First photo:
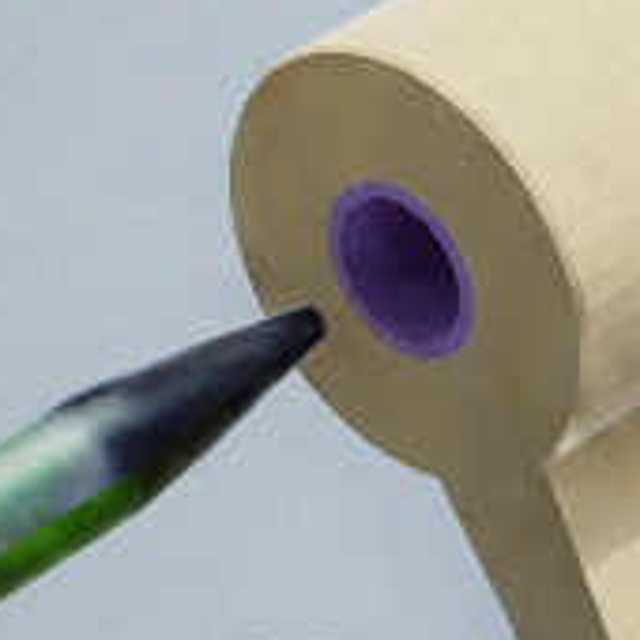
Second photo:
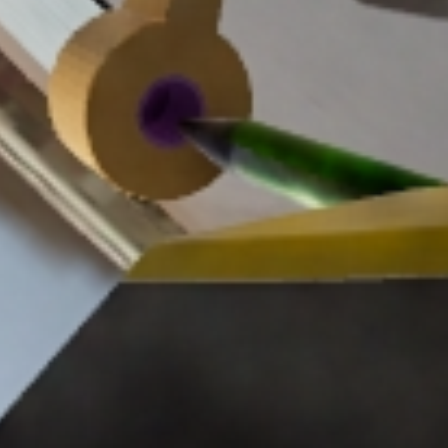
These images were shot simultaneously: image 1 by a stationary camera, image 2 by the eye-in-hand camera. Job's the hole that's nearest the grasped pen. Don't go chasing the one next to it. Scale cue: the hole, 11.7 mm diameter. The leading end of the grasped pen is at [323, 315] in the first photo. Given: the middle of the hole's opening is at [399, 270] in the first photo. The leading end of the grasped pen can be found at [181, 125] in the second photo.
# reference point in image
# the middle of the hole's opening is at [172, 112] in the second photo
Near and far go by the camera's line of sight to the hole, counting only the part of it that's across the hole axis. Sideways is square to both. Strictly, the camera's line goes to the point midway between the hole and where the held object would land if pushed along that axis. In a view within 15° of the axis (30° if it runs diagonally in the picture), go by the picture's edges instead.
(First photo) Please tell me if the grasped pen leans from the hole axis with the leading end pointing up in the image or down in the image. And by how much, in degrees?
1.0 degrees up
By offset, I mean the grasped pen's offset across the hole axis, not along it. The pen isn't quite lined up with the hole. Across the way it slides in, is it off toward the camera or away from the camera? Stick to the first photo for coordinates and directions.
toward
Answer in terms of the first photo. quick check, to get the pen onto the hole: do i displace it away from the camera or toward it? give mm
away from the camera, 3 mm
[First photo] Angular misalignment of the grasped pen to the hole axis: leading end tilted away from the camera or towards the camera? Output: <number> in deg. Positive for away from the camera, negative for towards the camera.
-5.6
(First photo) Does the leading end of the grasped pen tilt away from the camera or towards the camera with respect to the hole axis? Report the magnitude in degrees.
5.6 degrees towards
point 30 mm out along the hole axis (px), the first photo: [105, 449]
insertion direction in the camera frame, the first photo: [0.72, -0.41, 0.56]
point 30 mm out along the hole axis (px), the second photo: [248, 149]
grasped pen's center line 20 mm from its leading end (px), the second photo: [244, 148]
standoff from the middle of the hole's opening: 10 mm
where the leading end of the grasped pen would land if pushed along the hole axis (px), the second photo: [159, 113]
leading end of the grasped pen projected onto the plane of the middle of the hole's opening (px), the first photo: [417, 258]
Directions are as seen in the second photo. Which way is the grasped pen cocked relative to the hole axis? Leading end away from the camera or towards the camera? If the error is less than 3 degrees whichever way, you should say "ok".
towards
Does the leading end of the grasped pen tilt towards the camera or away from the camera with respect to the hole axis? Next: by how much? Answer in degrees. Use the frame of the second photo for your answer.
4.5 degrees towards
